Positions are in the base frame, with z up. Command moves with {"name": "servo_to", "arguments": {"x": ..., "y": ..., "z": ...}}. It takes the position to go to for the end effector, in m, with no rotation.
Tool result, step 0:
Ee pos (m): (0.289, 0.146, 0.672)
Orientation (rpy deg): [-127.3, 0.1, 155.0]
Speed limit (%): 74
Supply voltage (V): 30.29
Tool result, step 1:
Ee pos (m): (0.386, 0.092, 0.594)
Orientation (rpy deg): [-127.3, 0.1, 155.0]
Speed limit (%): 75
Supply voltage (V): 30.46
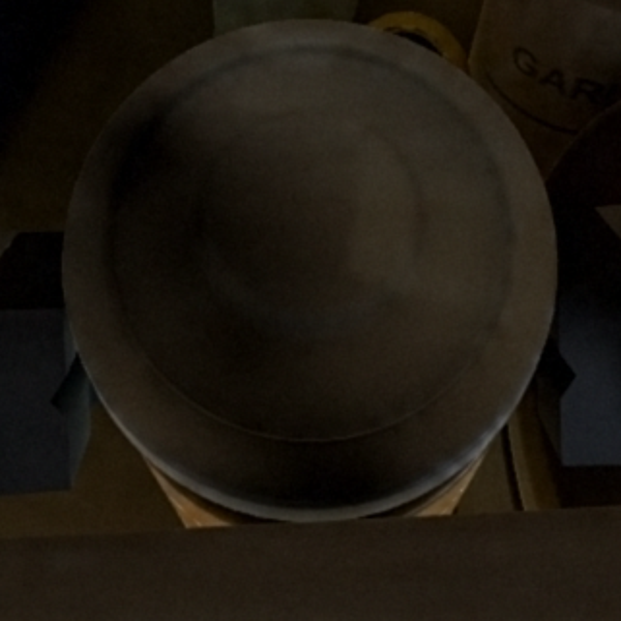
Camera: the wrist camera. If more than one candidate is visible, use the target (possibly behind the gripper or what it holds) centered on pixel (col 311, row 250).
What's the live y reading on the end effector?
0.092

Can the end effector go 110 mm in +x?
{"name": "servo_to", "arguments": {"x": 0.496, "y": 0.092, "z": 0.594}}

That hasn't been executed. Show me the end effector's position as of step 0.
(0.289, 0.146, 0.672)
